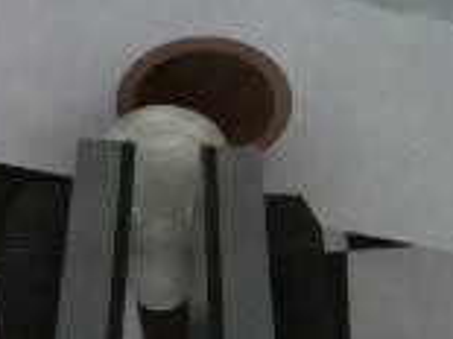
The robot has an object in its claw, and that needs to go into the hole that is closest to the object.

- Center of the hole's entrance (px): [203, 105]
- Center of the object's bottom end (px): [164, 150]
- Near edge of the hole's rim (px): [204, 50]
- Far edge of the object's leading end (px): [165, 195]
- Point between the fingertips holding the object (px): [162, 239]
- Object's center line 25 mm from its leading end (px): [159, 296]
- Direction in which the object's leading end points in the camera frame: [0.01, -0.67, 0.75]
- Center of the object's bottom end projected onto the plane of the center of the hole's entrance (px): [164, 137]

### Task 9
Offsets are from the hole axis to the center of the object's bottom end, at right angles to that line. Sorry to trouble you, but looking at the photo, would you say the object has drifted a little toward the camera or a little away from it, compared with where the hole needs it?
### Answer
away

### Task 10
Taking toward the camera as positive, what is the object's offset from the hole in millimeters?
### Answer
-5.3 mm

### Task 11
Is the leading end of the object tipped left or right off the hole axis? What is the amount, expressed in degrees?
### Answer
Right, 1 degree
